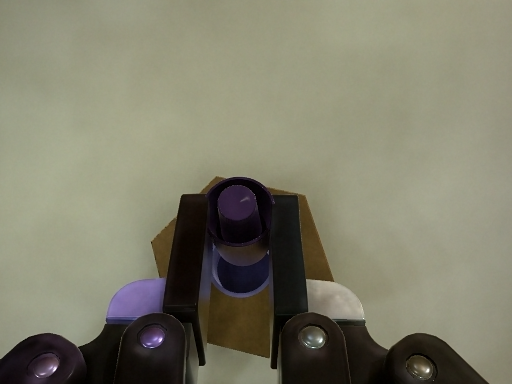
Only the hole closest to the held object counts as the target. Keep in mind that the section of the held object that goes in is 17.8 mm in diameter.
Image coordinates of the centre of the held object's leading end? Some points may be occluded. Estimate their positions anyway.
x=243, y=239

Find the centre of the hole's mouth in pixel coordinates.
x=241, y=262

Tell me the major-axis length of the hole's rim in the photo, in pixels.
61 px

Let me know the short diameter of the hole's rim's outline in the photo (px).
60 px

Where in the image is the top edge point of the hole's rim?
x=241, y=232

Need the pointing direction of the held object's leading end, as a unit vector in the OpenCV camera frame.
[0.03, 0.40, 0.92]

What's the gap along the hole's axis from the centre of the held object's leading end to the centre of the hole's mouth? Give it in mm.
Unclear from nearly end-on: about 4 to 22 mm. A look from the side would settle it.

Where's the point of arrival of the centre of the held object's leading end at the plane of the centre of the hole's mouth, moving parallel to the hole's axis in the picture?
x=246, y=248

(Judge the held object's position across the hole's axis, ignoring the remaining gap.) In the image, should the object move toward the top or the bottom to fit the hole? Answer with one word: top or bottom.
bottom

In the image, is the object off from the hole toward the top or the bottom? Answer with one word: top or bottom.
top

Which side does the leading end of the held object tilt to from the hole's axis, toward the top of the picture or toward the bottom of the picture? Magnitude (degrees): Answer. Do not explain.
down, 8°

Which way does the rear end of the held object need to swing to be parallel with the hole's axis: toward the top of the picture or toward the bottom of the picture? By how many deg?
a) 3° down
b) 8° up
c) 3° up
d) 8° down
d

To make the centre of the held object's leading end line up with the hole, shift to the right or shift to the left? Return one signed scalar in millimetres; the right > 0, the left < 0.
-1.7

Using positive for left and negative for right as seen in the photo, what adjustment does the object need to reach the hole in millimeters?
+1.7 mm
